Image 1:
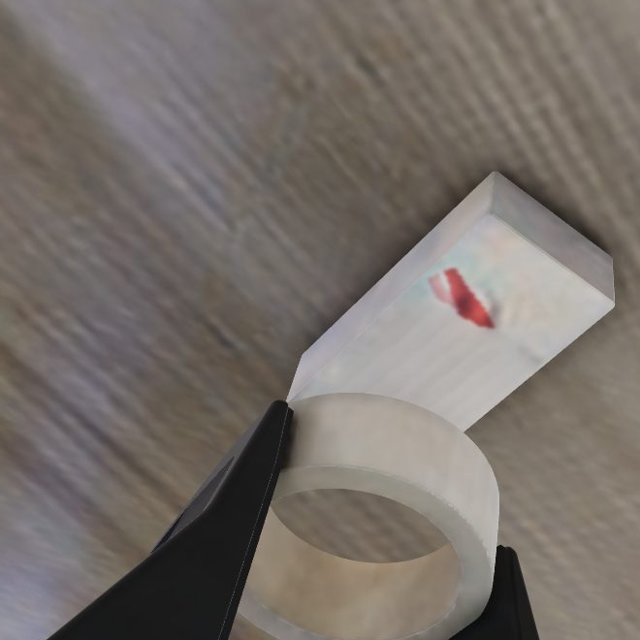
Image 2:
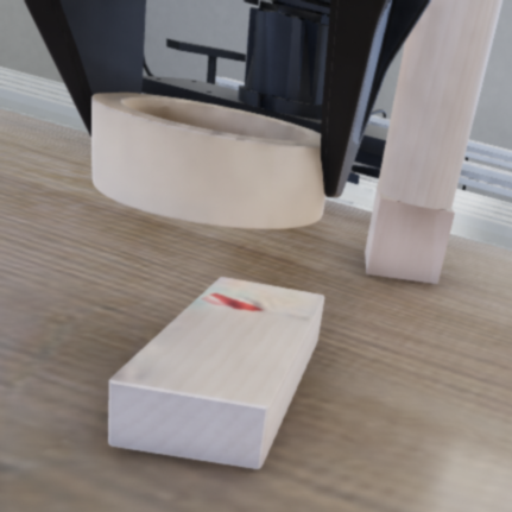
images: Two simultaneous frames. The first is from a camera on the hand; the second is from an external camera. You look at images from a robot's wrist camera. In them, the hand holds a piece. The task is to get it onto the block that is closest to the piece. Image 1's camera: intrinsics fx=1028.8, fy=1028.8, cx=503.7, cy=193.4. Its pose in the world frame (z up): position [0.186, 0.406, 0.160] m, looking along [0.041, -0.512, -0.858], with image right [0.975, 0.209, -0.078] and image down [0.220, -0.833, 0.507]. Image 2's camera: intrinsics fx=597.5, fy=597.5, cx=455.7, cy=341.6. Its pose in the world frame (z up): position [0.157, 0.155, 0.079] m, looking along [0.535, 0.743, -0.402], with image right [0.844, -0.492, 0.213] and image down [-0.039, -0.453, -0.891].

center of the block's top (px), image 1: (441, 359)
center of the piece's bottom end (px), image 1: (367, 491)
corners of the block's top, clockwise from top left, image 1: (281, 406), (489, 207), (618, 308), (402, 485)
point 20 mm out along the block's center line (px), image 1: (426, 437)
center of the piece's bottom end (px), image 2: (215, 197)
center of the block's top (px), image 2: (239, 327)
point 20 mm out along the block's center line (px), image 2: (245, 244)
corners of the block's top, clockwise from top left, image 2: (105, 379), (218, 273), (326, 294), (269, 407)
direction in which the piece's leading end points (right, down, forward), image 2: [-0.23, 0.89, 0.39]
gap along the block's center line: 31 mm
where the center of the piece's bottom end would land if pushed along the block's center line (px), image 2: (208, 335)
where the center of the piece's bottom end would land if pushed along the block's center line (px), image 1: (399, 364)

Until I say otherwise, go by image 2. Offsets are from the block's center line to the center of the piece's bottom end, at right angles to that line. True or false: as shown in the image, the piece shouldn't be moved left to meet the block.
True

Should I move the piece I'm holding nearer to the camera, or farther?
I should move it farther.

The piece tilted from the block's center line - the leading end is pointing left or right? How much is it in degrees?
left, 1°

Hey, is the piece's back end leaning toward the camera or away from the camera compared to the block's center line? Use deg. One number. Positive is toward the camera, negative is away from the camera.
-1
